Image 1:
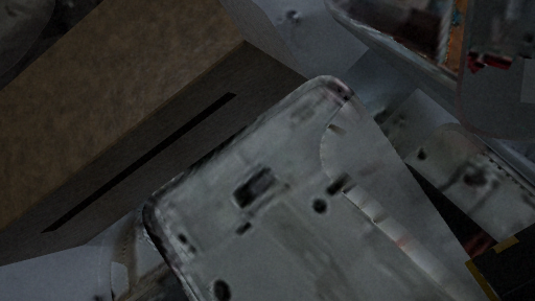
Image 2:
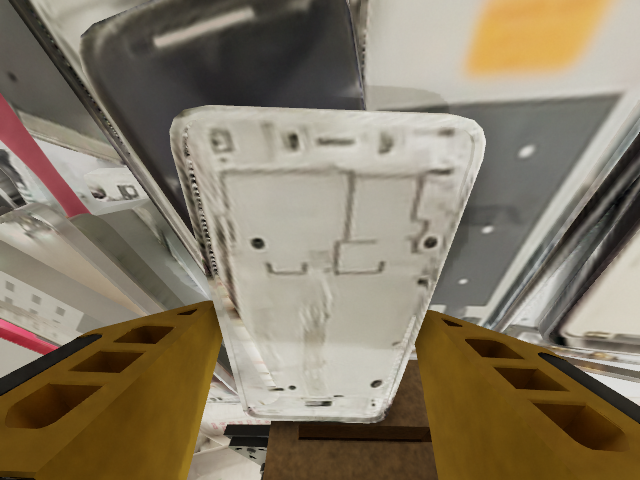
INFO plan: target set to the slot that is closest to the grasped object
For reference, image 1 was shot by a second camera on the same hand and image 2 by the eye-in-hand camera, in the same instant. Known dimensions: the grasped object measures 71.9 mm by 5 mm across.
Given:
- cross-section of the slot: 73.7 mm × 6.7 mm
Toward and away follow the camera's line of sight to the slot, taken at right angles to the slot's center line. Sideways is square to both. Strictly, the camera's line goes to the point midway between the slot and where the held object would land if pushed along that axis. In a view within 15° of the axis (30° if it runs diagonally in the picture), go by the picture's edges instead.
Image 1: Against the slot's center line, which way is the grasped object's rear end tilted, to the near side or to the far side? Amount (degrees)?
4.8 degrees to the far side
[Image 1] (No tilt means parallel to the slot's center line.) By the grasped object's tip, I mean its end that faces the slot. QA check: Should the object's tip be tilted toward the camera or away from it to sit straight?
The tip should be tilted 4.8° away from the camera.
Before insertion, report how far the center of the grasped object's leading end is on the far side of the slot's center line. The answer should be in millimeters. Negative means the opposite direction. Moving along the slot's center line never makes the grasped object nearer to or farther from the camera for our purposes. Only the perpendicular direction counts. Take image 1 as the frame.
-7
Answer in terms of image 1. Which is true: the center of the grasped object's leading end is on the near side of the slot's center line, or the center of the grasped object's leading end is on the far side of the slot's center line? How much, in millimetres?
7 mm to the near side
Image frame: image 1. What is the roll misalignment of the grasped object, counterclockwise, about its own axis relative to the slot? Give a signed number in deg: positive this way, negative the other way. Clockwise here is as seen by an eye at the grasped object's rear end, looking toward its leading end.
-0.4
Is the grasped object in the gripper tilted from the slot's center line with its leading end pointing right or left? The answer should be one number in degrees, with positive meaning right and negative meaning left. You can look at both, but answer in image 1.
-2.4
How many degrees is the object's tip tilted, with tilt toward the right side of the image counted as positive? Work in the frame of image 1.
-2.4°
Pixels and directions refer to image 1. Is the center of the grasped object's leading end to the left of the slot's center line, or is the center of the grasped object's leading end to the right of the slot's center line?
right
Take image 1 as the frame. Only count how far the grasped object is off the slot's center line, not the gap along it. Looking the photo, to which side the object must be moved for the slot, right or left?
Left
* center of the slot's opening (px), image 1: (134, 167)
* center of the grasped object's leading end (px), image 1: (229, 139)
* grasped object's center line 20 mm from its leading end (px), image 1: (268, 198)
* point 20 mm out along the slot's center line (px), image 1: (167, 226)
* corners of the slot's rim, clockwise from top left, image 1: (39, 233), (228, 91), (237, 94), (55, 230)
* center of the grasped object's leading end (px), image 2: (315, 416)
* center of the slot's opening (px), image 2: (366, 433)
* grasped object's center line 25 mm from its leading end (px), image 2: (316, 391)
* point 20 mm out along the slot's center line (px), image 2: (372, 419)
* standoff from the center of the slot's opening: 9 mm
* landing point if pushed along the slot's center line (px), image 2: (315, 422)
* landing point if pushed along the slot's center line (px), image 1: (213, 114)
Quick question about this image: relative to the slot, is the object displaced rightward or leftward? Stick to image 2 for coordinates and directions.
It's displaced leftward.
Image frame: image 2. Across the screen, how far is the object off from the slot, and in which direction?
27 mm to the left
